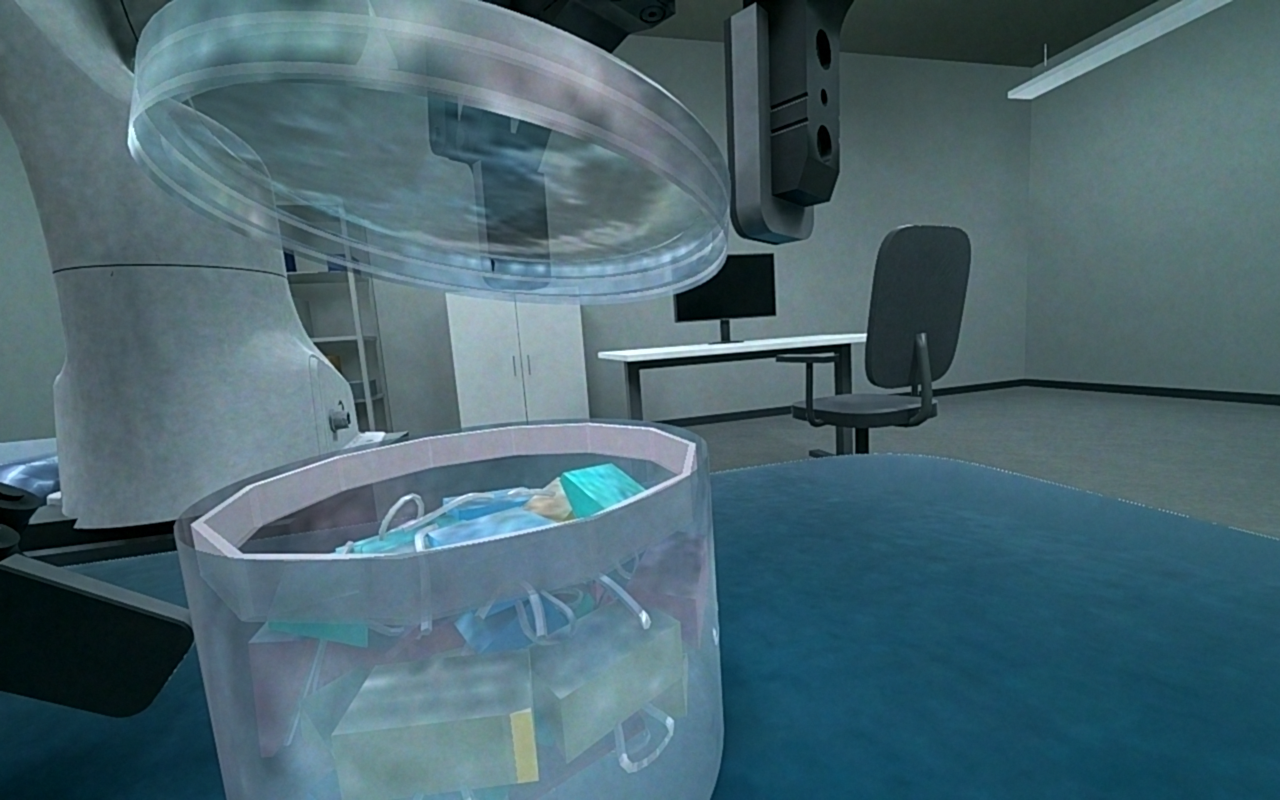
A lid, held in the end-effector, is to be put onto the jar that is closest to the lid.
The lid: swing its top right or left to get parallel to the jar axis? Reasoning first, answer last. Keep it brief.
Leading end at (479, 247)
10 mm back along its center line: (482, 200)
If it were straight, that would be at (473, 197)
The difference has a component of 9.0 px right
At about 5.08 px/mm, that's 9.0 / 5.08 = 1.8 mm
Its top leans asin(1.8 / 10) = 10° that way, so its leading end points left
Final answer: Left
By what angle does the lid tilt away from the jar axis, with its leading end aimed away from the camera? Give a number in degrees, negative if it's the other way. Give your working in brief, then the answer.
Leading end at (479, 247)
10 mm back along its center line: (482, 200)
If it were straight, that would be at (473, 197)
The difference has a component of 1.5 px away from the camera
At about 1.39 px/mm, that's 1.5 / 1.39 = 1.1 mm
Its top leans asin(1.1 / 10) = 6° that way, so its leading end points towards the camera
Final answer: -6
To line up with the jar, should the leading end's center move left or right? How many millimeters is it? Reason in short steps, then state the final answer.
Leading end at (479, 247), jar at (481, 463)
Gap along the axis ≈ 45.2 mm
Pushed straight on, it lands at (502, 460)
Its miss has a component of 21.1 px right
Scale that way ≈ 4.83 px/mm
Offset = 21.1 / 4.83 = 4.4 mm
Final answer: 4.4 mm left
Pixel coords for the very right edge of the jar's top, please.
(681, 436)
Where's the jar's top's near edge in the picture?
(482, 545)
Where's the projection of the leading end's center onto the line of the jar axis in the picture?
(456, 247)
